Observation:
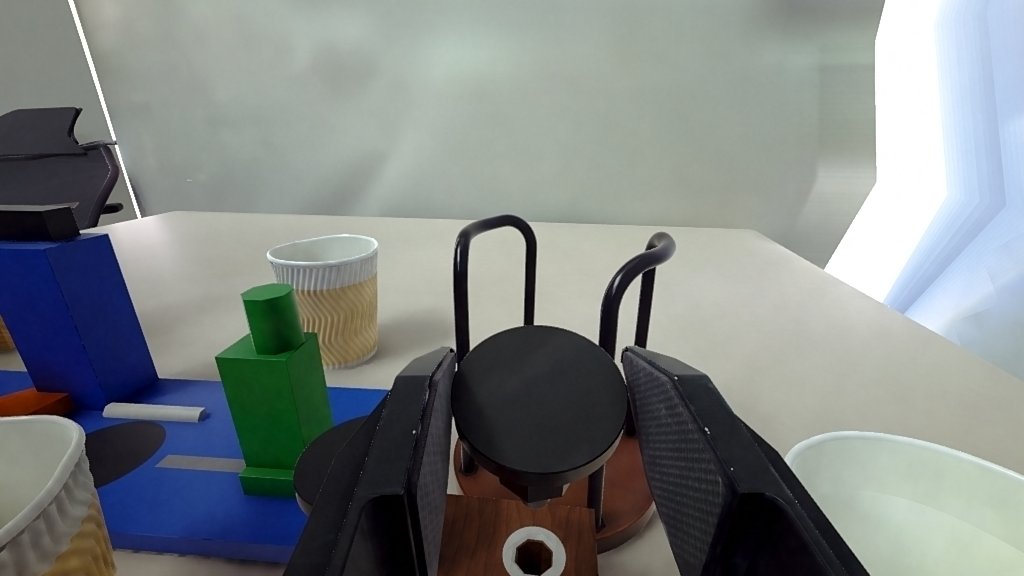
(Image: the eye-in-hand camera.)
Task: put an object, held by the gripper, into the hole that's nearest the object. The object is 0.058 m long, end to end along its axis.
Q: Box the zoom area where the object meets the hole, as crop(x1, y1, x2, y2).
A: crop(440, 316, 700, 576)
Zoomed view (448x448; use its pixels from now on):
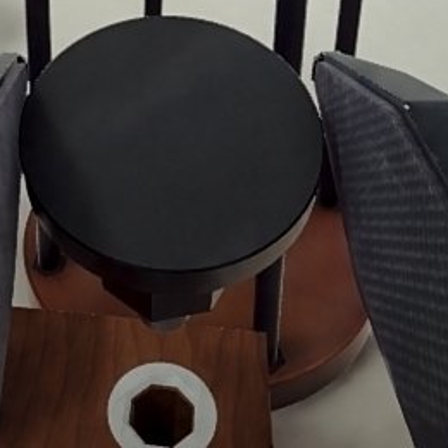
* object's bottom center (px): (163, 312)
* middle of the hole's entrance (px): (162, 411)
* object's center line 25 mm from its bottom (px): (165, 245)
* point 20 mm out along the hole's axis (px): (164, 330)
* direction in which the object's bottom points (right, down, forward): [0.02, 0.76, 0.65]
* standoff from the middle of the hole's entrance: 17 mm
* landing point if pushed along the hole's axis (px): (161, 380)
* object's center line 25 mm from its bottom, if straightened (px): (166, 202)

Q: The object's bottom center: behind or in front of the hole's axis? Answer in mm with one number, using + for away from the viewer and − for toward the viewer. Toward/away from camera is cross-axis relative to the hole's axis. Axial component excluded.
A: 6

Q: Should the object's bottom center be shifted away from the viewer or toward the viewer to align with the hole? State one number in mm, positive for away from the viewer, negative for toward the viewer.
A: -6

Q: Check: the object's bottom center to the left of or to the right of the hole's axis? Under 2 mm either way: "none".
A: none

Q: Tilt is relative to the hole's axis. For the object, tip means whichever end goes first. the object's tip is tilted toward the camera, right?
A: no

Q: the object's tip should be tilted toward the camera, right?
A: yes
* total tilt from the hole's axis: 20°
